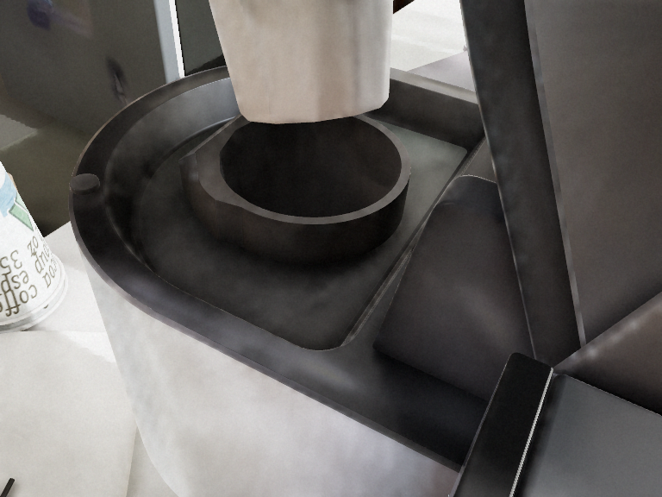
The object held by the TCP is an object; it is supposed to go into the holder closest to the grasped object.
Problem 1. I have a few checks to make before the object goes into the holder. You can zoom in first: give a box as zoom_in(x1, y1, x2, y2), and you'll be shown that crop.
zoom_in(130, 0, 450, 320)
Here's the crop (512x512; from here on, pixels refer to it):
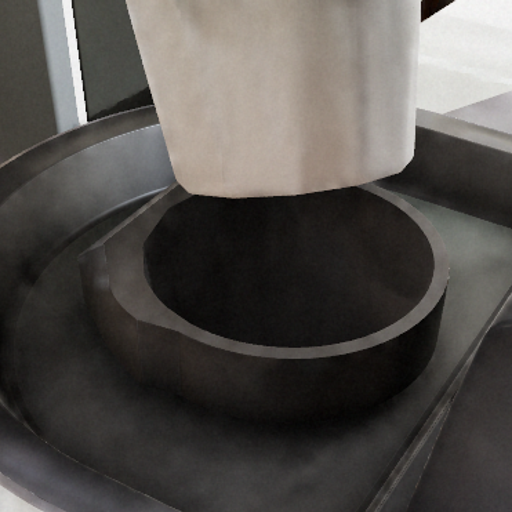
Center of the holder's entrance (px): (289, 253)
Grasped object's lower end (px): (295, 173)
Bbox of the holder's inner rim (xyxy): [144, 180, 433, 346]
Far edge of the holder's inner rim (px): (292, 179)
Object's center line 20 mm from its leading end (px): (281, 39)
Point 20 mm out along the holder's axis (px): (293, 138)
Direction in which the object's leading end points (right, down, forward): [0.09, 0.91, 0.39]
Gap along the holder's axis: 9.2 mm
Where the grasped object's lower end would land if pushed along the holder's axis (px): (293, 223)
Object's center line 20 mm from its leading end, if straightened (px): (299, 50)
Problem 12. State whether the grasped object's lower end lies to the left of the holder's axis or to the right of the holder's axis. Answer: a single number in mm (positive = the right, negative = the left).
0.5
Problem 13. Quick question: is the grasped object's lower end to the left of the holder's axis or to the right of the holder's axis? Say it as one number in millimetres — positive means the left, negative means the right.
-0.5
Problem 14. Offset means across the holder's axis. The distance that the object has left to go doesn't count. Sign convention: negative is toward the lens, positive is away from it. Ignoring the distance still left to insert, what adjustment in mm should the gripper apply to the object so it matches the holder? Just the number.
-8.9
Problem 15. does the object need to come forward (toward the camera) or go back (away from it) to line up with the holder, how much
forward, 8.9 mm
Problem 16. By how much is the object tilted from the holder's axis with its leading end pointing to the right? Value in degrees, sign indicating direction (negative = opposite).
8
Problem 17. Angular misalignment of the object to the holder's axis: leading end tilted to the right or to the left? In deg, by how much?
Right, 8°
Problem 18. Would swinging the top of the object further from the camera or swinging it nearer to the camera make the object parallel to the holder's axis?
Nearer
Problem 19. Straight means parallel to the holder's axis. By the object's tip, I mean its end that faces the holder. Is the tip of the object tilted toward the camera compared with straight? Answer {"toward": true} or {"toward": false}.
{"toward": true}
